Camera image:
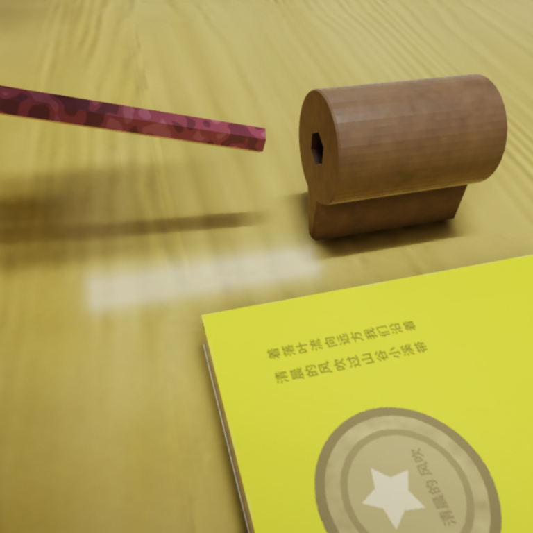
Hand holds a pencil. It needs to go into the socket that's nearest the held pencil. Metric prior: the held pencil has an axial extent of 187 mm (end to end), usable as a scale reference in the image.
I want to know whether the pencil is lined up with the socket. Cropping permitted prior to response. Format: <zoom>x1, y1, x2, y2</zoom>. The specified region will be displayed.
<zoom>120, 30, 360, 270</zoom>
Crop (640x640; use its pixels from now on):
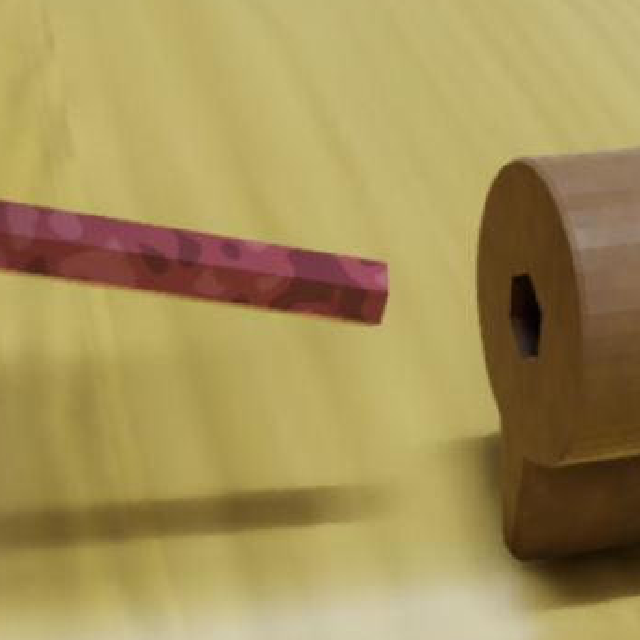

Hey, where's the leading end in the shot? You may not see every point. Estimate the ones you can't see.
x=378, y=295

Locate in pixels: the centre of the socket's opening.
x=524, y=316

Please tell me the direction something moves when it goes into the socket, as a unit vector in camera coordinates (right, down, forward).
[0.96, -0.16, 0.22]

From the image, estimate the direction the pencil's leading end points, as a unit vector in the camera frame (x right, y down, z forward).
[0.94, 0.07, 0.32]

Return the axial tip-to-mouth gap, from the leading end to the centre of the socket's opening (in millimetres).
14 mm

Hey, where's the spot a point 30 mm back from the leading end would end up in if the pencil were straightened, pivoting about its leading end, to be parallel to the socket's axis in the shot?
x=84, y=328

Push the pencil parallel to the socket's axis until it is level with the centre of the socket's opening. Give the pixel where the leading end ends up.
x=504, y=280

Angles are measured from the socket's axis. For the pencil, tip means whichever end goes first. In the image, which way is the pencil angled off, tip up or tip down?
Tip down

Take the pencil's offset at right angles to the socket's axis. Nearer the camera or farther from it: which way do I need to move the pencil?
Nearer the camera.

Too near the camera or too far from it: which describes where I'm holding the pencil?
Too far from it.

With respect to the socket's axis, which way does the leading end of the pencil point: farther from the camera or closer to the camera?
farther

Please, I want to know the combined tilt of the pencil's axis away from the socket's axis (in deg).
15°
